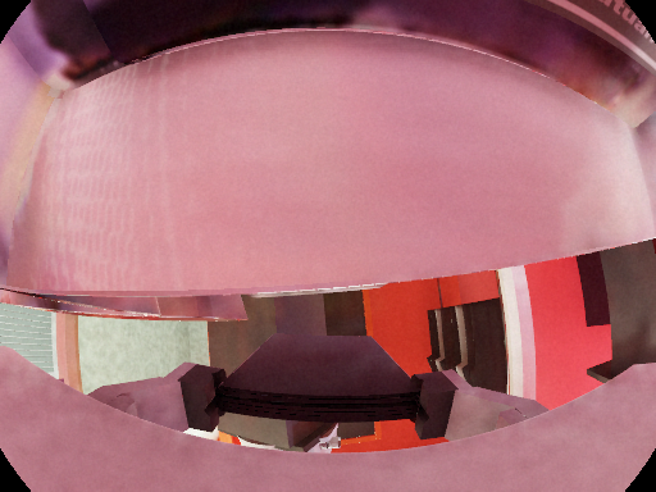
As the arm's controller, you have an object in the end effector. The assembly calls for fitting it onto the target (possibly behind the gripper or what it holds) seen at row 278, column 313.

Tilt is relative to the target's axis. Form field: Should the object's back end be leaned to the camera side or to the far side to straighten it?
The back end should be leaned 8.2° to the camera side.
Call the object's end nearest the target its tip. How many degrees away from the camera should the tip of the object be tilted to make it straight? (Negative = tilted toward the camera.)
8.2°
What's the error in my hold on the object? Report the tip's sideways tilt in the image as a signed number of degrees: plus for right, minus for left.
6.3°
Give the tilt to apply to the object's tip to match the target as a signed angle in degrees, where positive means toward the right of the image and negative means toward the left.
-6.3°
